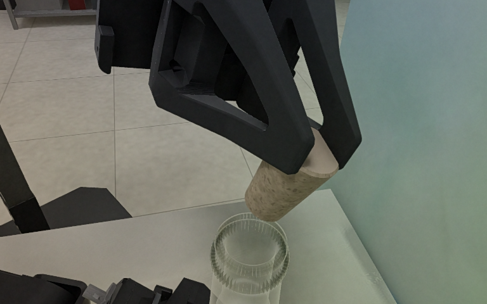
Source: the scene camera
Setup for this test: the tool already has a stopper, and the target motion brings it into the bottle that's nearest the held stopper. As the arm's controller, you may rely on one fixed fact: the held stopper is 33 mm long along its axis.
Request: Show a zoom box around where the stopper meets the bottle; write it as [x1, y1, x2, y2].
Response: [170, 140, 320, 290]
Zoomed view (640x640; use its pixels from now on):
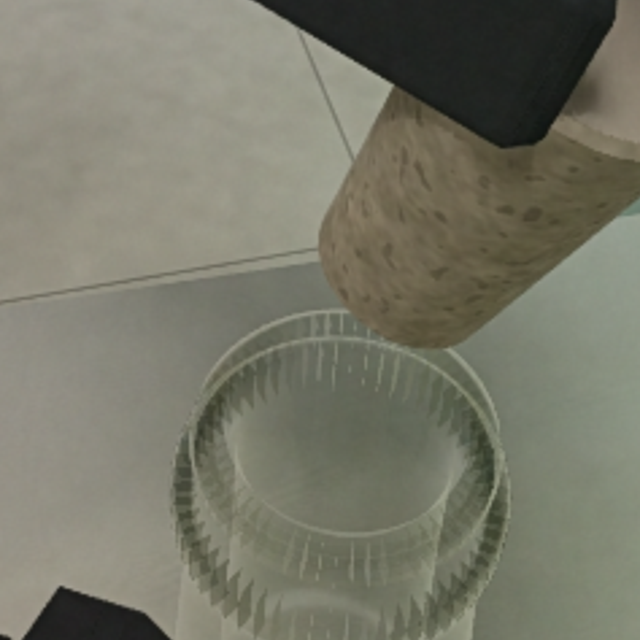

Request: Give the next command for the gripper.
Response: Swing the stopper's rear end 21 degrees left and 3 degrees away from the camera, pivoting on its bottom. Shift the stopper 2.9 mm left and 8.0 mm toward the camera. Then push it straight in.

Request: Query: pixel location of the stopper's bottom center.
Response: (400, 271)

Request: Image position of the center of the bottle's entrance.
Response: (348, 421)

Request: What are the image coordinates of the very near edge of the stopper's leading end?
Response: (389, 348)

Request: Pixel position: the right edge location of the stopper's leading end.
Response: (484, 304)

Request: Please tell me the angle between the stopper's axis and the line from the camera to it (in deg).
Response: 44 degrees

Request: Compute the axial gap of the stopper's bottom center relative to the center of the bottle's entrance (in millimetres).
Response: 11.8 mm

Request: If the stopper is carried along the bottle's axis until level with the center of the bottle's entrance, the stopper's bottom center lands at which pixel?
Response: (388, 355)

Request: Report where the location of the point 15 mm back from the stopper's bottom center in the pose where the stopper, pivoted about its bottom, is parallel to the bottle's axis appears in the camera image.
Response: (417, 149)
